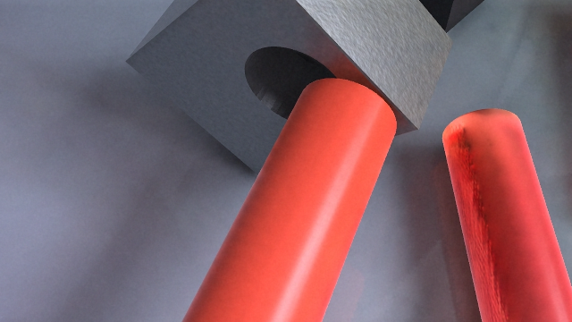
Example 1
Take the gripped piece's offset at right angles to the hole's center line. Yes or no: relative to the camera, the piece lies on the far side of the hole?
No
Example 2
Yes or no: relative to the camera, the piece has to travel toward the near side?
No
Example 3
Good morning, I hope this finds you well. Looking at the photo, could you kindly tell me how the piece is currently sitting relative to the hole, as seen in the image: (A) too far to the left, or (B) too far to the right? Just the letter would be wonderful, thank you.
B
